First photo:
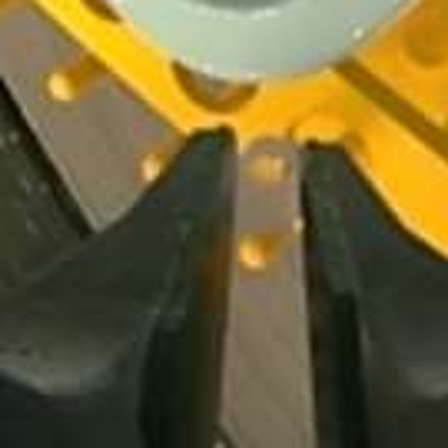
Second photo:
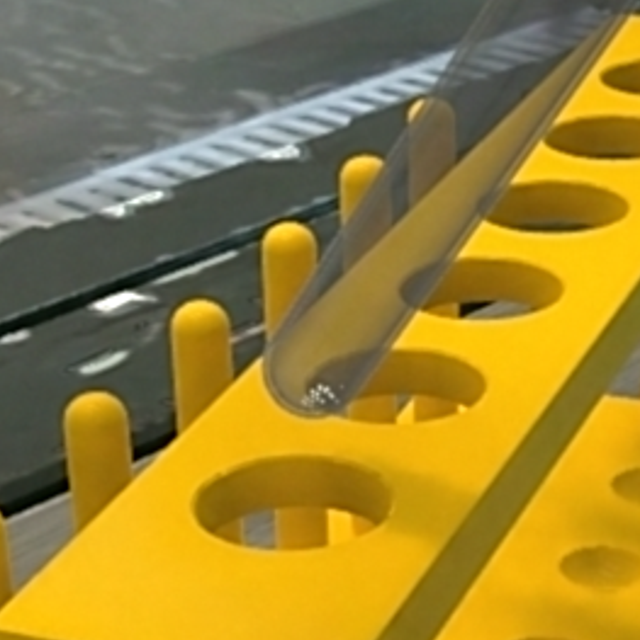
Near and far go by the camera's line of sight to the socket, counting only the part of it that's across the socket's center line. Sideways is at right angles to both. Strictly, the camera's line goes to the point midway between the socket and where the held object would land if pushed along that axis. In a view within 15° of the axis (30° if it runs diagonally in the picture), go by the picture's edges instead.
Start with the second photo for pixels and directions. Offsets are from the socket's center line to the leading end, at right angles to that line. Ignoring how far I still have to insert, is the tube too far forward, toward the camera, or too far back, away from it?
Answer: It's too far back.

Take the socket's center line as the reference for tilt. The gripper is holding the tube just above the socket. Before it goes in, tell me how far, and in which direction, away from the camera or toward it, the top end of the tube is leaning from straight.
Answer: 21 degrees, toward the camera

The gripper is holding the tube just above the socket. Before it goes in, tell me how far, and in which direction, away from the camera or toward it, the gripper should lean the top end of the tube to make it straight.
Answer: 21 degrees, away from the camera

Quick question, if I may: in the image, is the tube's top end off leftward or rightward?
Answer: It is off 28° rightward.

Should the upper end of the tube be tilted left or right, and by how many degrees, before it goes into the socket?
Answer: Left, 28 degrees
